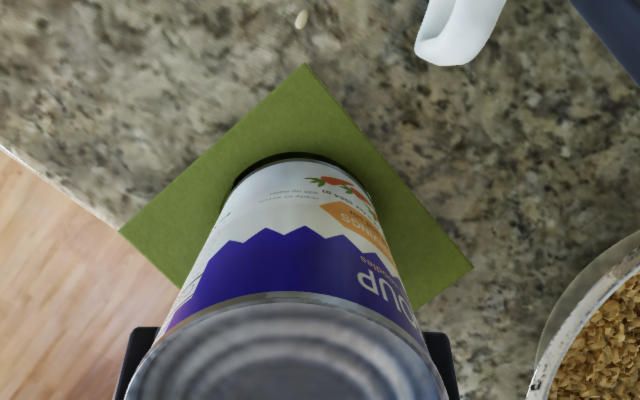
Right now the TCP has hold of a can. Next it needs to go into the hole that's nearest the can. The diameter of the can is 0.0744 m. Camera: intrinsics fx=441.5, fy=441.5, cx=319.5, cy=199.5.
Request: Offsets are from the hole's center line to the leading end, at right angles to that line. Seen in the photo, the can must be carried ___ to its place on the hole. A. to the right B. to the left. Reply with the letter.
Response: B

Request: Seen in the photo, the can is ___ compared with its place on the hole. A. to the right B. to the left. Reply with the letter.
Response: A

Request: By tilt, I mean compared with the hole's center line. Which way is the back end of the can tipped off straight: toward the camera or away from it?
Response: The back end is tipped away from the camera.

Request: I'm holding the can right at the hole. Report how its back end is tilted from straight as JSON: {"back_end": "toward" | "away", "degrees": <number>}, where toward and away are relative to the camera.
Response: {"back_end": "away", "degrees": 3}
